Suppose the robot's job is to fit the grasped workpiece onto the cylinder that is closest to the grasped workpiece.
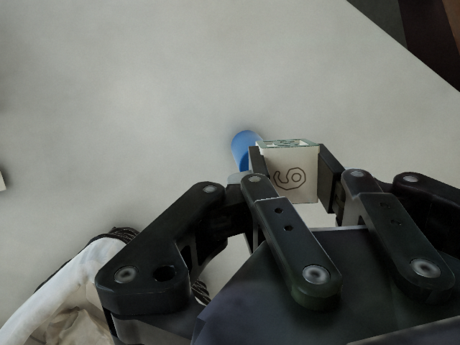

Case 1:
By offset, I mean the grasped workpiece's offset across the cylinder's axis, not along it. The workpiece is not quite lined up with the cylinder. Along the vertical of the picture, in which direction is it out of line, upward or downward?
Upward

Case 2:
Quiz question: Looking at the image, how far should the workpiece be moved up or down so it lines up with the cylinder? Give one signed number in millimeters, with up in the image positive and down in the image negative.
-11.8 mm

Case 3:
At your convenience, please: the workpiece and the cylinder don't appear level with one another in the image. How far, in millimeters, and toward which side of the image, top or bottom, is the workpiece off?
Toward the top, 11.8 mm

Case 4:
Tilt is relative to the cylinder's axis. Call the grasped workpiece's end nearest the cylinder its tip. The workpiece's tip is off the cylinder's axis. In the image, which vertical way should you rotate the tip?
Up

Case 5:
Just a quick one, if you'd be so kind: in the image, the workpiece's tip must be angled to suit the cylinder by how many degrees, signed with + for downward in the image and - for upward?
-6°

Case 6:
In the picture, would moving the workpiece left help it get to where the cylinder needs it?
Yes

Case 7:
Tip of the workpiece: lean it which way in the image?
Left
